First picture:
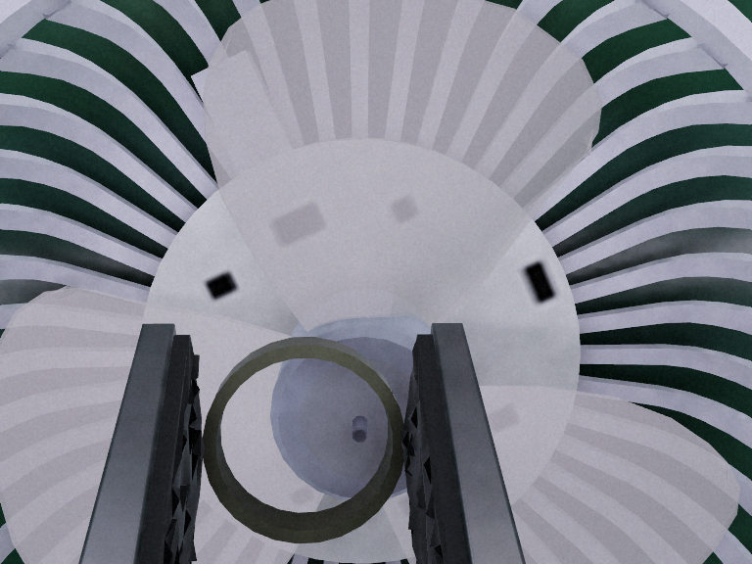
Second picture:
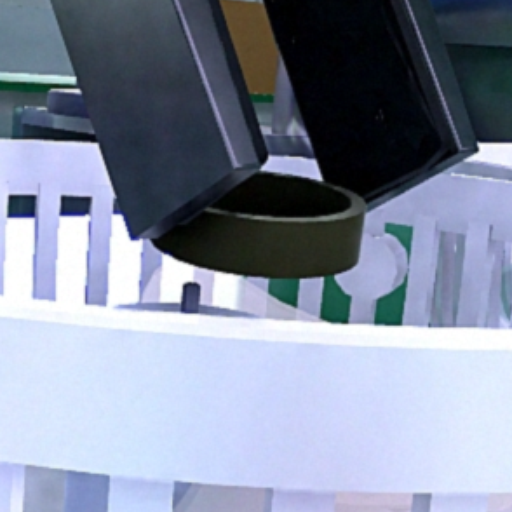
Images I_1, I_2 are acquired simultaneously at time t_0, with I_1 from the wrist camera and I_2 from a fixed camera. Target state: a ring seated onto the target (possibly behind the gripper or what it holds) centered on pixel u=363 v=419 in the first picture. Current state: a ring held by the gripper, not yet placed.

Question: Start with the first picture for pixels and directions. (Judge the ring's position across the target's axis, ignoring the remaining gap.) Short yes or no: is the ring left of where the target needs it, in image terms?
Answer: Yes
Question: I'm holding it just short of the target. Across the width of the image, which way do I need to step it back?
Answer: To the right.
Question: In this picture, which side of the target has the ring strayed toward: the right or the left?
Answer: It has strayed toward the left.
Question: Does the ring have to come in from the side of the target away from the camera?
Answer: No
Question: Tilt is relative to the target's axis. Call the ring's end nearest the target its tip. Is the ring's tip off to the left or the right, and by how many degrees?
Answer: The left, 3°
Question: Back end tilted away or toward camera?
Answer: toward
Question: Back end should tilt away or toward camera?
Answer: away
